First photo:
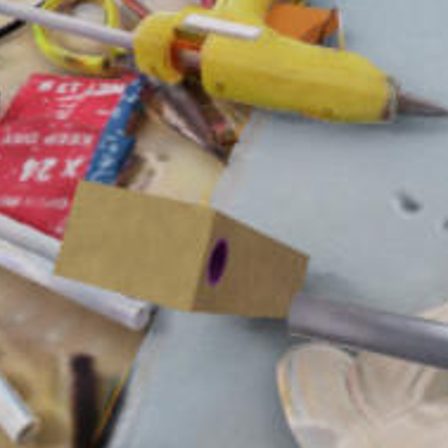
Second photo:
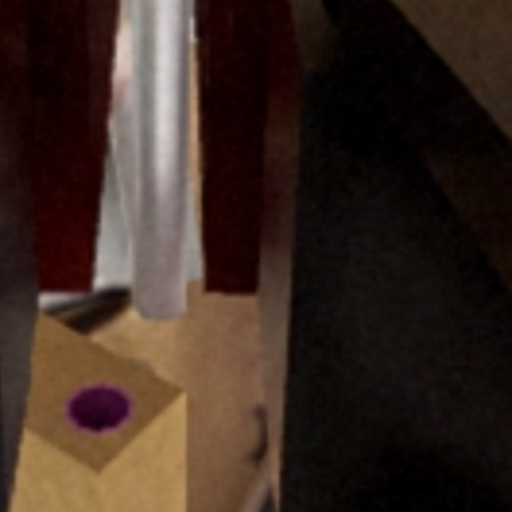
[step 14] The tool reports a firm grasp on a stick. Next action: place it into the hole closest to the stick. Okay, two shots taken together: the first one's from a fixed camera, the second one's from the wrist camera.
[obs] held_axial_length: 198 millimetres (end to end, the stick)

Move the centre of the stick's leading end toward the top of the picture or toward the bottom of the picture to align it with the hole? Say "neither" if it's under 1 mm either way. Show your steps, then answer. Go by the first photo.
Leading end at (293, 312), hole at (217, 261)
Gap along the axis ≈ 17.6 mm
Pushed straight in, it lands at (198, 287)
Its miss has a component of 29.7 px toward the bottom of the picture
Scale that way ≈ 5.63 px/mm
Offset = 29.7 / 5.63 = 5.3 mm
Answer: Up

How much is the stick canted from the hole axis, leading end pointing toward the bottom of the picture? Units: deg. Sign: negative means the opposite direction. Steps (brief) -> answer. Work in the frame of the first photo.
Leading end at (293, 312)
10 mm back along its center line: (352, 326)
If it were straight, that would be at (352, 328)
The difference has a component of 2.4 px toward the top of the picture
At about 6.36 px/mm, that's 2.4 / 6.36 = 0.4 mm
Its back end leans asin(0.4 / 10) = 2° that way, so its leading end points toward the bottom of the picture
Answer: 2

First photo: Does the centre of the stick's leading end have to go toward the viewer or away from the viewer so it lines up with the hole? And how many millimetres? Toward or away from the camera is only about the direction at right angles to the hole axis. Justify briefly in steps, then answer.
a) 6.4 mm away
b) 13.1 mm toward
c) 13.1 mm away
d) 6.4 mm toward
The first photo: leading end at (293, 312), hole at (217, 261)
The second photo: leading end at (159, 304), hole at (99, 408)
Let g be the gap along the axis, d the offset away from the first photo's camera, and s the offset downward in the first photo
s ≈ 5.3 mm
In the first photo it looks 14.2 mm out along the axis: 0.94 g + 0.35 d - 0.01 s = 14.2
In the second photo it looks 8.3 mm across the axis (right is positive): -0.73 d + 0.68 s = 8.3
Solving: g = 17.6 mm, d = -6.4 mm
Answer: a

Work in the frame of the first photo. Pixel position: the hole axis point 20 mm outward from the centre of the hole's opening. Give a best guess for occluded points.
(322, 287)

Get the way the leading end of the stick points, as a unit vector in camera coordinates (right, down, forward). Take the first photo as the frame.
[-0.91, -0.14, 0.38]

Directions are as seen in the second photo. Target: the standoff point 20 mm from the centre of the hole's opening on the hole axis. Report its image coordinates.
(94, 290)

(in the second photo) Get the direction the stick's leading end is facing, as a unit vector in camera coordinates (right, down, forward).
[-0.02, 0.89, 0.46]

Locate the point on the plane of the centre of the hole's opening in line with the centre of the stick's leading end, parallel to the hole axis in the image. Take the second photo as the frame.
(160, 406)
